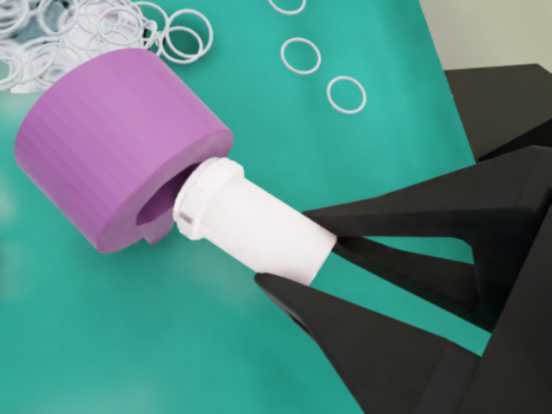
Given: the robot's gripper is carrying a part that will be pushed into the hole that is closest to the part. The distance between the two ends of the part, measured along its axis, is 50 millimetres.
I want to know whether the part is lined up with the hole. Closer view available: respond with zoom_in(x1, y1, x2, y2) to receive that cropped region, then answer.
zoom_in(110, 30, 430, 350)
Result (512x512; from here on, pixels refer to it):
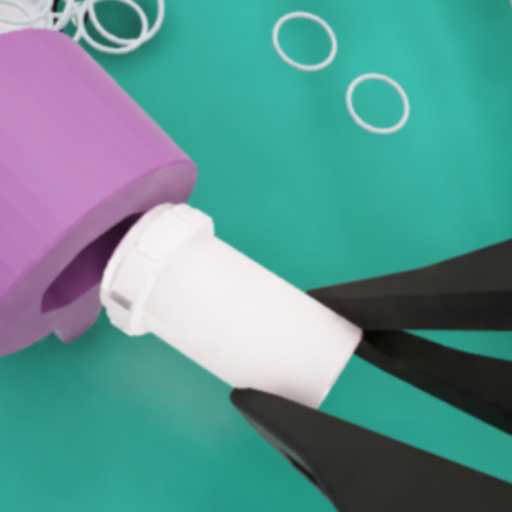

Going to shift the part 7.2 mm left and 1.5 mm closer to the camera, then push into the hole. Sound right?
Not yet. Tilt the part's rear end 12.2 degrees left and 7.9 degrees farther from the camera, pivoting on its leading end. Then make that move, and push it straight in.
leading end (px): [137, 254]
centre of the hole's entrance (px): [98, 262]
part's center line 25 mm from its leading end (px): [231, 315]
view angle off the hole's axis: 76.2 degrees
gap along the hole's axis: 4.1 mm
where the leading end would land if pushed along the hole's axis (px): [124, 240]
